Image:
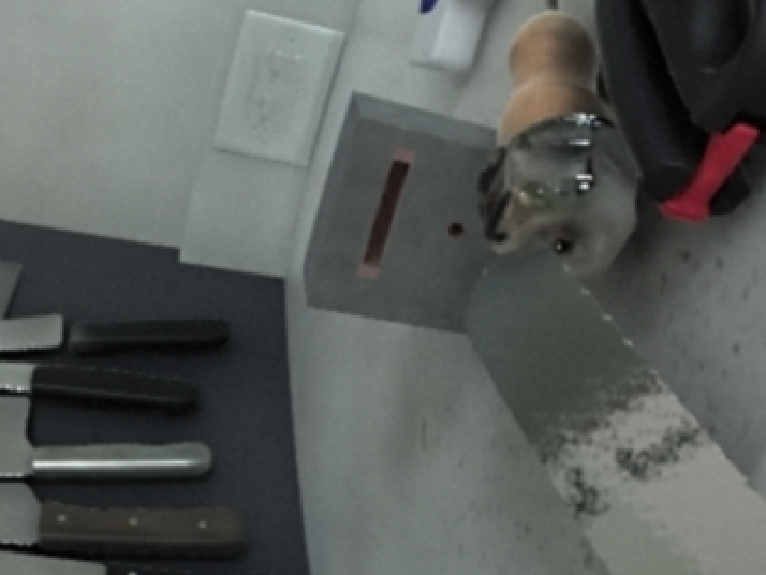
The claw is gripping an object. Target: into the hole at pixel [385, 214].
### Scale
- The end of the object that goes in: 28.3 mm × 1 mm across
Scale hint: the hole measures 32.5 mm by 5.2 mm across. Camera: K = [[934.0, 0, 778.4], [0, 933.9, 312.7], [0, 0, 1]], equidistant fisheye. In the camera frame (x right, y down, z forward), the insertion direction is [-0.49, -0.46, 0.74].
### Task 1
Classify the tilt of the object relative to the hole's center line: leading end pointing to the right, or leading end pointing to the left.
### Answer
Left
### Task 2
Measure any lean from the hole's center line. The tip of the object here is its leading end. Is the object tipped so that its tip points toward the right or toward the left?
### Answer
Its tip points toward the left.
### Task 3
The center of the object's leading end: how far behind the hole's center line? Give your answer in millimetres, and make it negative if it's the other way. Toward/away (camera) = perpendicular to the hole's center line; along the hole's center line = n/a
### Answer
-3.6
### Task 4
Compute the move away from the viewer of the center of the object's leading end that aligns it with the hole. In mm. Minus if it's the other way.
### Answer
3.6
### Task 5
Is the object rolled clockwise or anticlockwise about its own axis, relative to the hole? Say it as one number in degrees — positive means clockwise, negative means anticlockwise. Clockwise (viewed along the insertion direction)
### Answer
18
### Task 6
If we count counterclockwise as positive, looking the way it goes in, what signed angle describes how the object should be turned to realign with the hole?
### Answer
18°
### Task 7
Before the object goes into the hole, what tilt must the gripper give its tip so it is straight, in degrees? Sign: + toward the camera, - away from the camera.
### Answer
-7°
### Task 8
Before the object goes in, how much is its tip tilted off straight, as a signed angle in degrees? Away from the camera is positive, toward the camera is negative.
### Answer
-7°
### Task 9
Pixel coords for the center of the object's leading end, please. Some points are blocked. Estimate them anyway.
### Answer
(489, 266)
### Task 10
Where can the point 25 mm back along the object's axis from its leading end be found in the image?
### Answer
(530, 325)
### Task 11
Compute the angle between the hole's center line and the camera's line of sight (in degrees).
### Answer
24
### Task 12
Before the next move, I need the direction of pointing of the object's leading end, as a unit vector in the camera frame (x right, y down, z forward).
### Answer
[-0.56, -0.53, 0.63]
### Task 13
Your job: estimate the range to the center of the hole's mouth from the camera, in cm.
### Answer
26.9 cm
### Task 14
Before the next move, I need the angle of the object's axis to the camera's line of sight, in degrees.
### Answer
37
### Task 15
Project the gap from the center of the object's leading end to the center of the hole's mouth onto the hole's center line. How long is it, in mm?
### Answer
59.5 mm
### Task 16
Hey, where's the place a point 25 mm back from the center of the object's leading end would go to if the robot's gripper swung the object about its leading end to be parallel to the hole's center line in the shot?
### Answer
(517, 317)
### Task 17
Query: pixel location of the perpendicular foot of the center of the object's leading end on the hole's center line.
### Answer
(420, 313)
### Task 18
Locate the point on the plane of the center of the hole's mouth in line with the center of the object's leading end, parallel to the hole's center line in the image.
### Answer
(441, 176)
